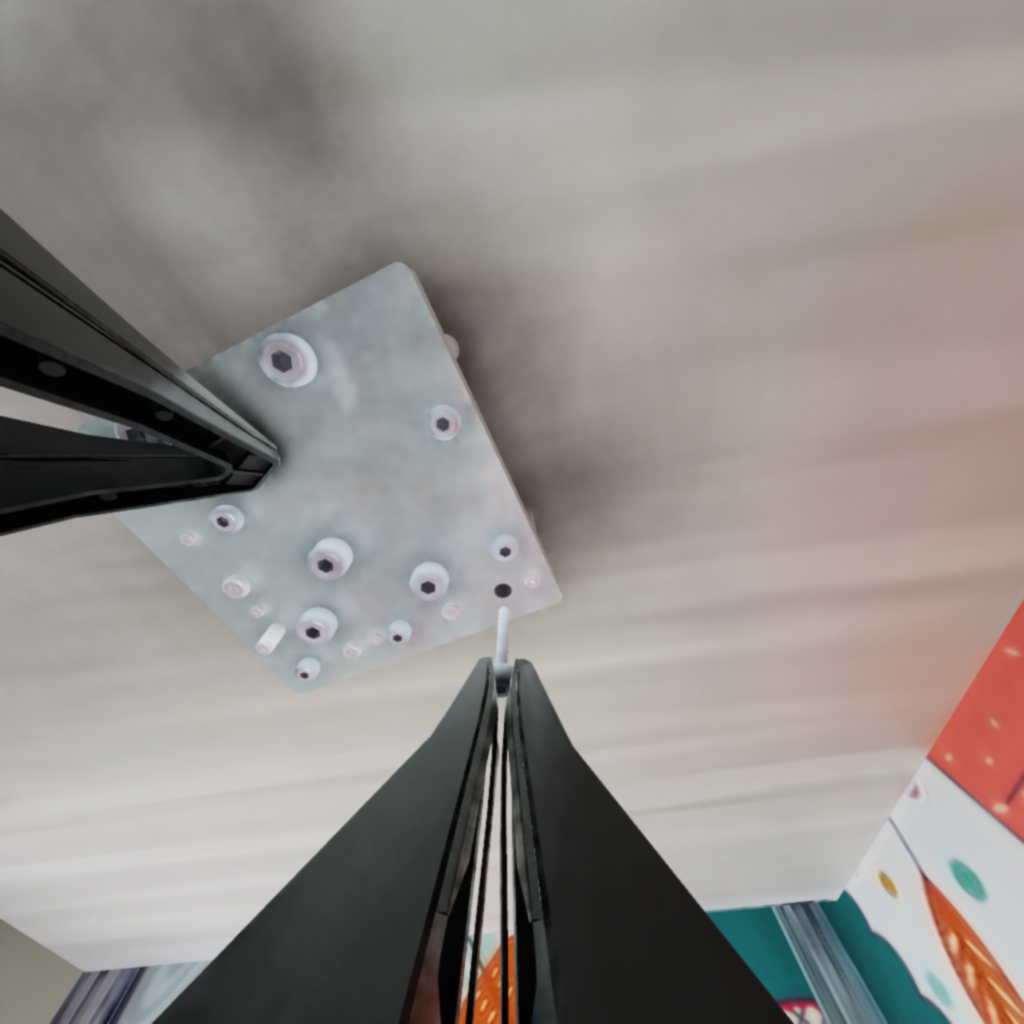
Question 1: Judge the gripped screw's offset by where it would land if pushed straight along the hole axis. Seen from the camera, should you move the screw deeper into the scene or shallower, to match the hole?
Deeper

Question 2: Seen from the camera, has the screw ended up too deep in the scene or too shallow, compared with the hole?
Too shallow

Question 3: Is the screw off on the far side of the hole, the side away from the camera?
No

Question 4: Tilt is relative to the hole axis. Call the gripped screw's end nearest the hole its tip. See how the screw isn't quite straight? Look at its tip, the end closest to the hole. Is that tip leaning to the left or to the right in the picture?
Right

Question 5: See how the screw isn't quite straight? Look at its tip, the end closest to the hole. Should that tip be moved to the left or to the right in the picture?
Left

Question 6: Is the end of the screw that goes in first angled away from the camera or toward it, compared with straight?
toward
